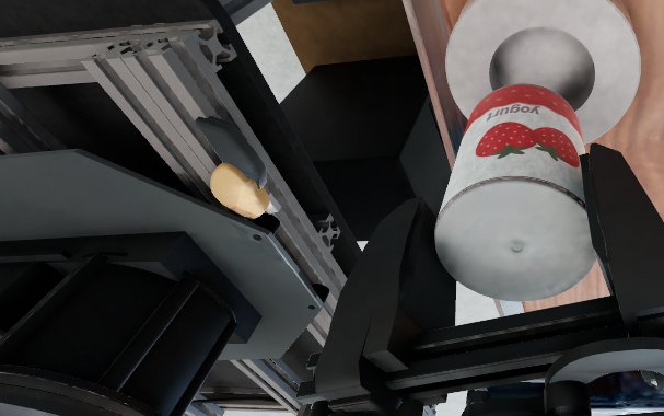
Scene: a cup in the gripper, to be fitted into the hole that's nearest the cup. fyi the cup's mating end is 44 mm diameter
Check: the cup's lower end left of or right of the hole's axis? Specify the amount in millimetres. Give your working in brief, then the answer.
Leading end at (523, 135), hole at (541, 77)
Gap along the axis ≈ 31.2 mm
Pushed straight in, it lands at (529, 93)
Its miss has a component of 11.1 px left
Scale that way ≈ 2.3 px/mm
Offset = 11.1 / 2.3 = 4.8 mm
So: Left, 4.8 mm

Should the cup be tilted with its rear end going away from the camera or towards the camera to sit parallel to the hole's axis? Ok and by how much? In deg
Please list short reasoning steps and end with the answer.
If it were straight, the cup would be seen about 37° from end-on
It's seen about 30° from end-on
Its rear end leans 37 - 30 = 7° towards the camera, so its leading end points away from the camera
So: Away, 7 degrees

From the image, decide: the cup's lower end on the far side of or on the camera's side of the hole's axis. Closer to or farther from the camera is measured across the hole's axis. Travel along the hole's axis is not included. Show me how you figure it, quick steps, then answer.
Leading end at (523, 135), hole at (541, 77)
Gap along the axis ≈ 31.2 mm
Pushed straight in, it lands at (529, 93)
Its miss has a component of 16.5 px away from the camera
Scale that way ≈ 2.02 px/mm
Offset = 16.5 / 2.02 = 8.2 mm
So: Far side

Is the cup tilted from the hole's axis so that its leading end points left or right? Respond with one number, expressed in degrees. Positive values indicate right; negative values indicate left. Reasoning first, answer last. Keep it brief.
Leading end at (523, 135)
50 mm back along its center line: (518, 222)
If it were straight, that would be at (511, 237)
The difference has a component of 5.3 px right
At about 3.44 px/mm, that's 5.3 / 3.44 = 1.5 mm
Its rear end leans asin(1.5 / 50) = 2° that way, so its leading end points left
So: -2
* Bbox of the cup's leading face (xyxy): [468, 83, 580, 181]
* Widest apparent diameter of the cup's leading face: 113 px
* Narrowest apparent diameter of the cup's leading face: 98 px
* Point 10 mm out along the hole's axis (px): (540, 89)
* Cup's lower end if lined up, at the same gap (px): (538, 119)
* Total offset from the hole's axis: 9.5 mm
